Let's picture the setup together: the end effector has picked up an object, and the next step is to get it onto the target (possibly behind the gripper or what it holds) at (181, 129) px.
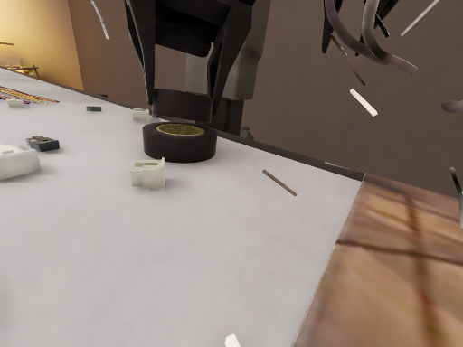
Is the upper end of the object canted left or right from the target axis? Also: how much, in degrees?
4 deg right
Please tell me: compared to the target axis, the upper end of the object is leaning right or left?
Right
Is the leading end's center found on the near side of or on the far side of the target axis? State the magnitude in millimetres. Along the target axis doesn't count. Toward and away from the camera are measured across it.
Hard to tell from this view: probably between 2.0 mm to the near side and 13.0 mm to the far side. A closer look or another angle would help.
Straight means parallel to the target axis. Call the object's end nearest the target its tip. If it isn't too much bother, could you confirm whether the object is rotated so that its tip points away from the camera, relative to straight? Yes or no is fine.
No
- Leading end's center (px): (182, 118)
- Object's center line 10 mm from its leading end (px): (183, 106)
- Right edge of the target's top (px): (217, 131)
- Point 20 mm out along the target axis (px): (181, 104)
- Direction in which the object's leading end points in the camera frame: [-0.15, 0.96, 0.23]
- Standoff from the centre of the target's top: 7.8 mm
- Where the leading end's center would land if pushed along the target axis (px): (182, 128)
